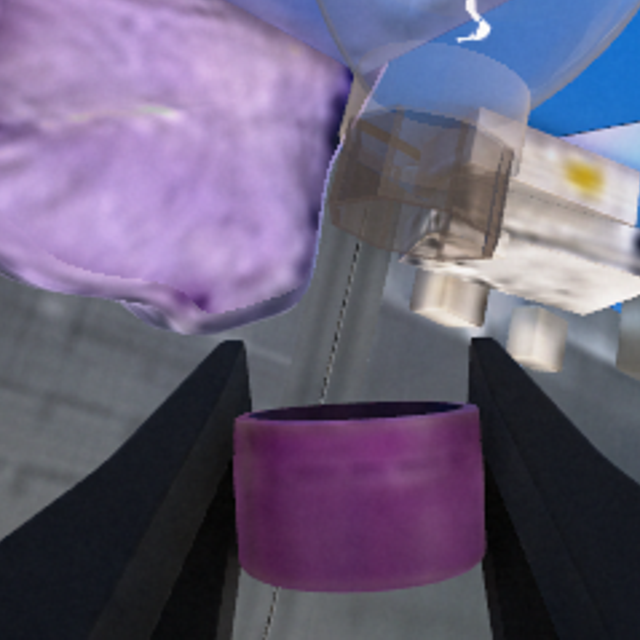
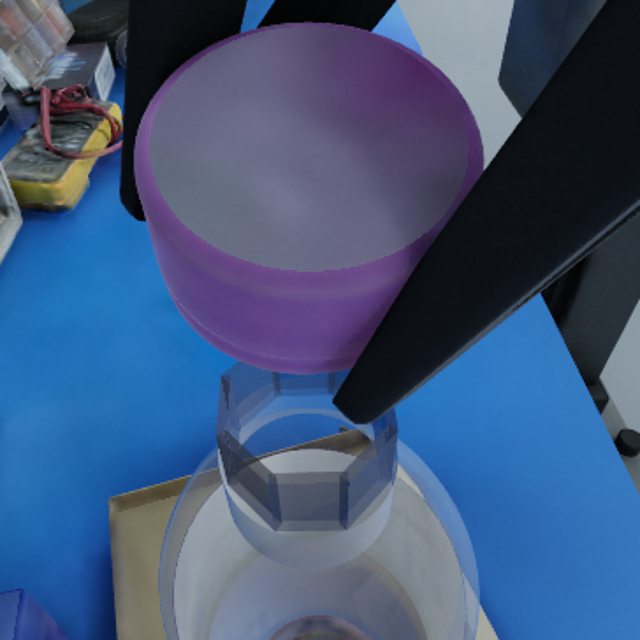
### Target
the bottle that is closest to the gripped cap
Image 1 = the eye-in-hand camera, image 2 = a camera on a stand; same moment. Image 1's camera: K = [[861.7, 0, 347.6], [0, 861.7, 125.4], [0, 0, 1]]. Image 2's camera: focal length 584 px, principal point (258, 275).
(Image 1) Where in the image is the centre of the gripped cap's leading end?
(356, 410)

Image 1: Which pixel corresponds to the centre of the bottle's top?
(411, 231)

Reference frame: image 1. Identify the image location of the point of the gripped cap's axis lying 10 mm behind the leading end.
(360, 497)

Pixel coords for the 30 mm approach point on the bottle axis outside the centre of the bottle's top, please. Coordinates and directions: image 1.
(363, 459)

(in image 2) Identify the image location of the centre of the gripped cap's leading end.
(301, 241)

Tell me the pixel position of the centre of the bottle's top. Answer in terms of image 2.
(304, 401)

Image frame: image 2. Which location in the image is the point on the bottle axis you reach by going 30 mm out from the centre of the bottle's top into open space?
(296, 223)

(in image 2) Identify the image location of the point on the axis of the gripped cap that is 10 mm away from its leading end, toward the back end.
(304, 185)

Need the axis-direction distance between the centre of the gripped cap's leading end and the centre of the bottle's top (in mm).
24.8

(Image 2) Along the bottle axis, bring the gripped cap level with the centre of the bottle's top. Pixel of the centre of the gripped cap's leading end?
(306, 381)

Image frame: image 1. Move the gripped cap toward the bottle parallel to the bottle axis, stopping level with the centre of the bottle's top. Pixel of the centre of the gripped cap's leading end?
(397, 222)

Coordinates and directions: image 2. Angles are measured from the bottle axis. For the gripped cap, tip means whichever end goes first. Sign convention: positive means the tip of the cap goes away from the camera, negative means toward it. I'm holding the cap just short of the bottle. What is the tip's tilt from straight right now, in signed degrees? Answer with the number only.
19

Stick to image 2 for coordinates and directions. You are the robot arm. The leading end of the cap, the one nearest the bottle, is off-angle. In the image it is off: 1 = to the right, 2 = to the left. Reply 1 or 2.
2

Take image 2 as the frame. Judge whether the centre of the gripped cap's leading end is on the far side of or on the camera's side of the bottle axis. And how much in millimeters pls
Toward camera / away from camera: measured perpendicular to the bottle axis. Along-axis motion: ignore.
3.3 mm to the far side

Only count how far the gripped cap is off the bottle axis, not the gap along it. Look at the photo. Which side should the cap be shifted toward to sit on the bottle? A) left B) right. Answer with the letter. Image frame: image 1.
B

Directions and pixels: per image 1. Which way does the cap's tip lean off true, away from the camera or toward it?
Toward

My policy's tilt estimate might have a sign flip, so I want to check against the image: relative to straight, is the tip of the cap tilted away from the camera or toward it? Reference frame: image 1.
The tip is tilted toward the camera.
